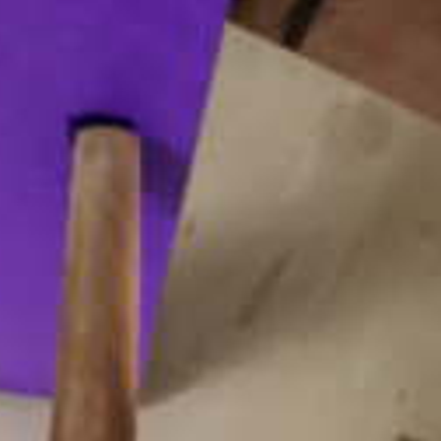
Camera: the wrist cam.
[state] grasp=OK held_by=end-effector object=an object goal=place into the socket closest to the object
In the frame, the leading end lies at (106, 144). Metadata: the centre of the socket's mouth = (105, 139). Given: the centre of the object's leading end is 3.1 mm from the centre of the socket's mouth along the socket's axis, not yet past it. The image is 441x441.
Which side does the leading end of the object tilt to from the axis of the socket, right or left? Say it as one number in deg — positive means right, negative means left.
-5
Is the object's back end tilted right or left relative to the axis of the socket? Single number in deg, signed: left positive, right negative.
-5
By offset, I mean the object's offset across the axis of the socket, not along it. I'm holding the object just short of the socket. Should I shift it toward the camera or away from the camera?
I should shift it away from the camera.
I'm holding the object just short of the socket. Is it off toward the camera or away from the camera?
It's off toward the camera.
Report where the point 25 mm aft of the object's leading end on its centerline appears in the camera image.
(101, 248)
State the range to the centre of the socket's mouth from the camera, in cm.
20.9 cm
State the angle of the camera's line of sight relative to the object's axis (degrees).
53
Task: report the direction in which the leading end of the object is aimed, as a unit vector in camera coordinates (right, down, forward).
[0.04, -0.86, 0.51]
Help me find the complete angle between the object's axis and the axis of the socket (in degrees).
5
